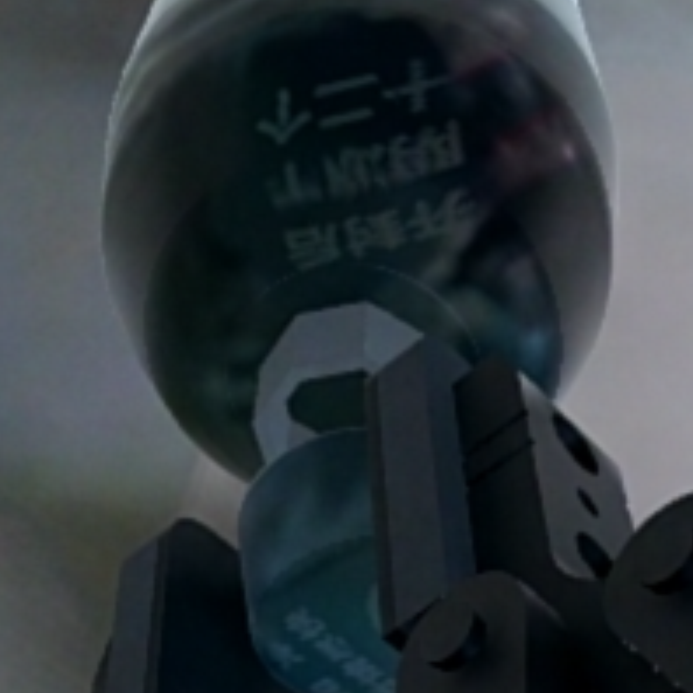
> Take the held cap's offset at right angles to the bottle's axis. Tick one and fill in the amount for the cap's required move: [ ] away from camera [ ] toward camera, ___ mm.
Away from camera, 2.9 mm
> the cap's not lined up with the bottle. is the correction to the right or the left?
to the left
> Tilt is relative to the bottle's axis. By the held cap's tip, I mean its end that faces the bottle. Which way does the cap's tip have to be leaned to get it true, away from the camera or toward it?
Away
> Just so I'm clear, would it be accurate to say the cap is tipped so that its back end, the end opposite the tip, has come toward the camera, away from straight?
No
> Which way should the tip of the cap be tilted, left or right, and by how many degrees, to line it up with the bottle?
Right, 8 degrees
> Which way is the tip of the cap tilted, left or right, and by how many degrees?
Left, 8 degrees
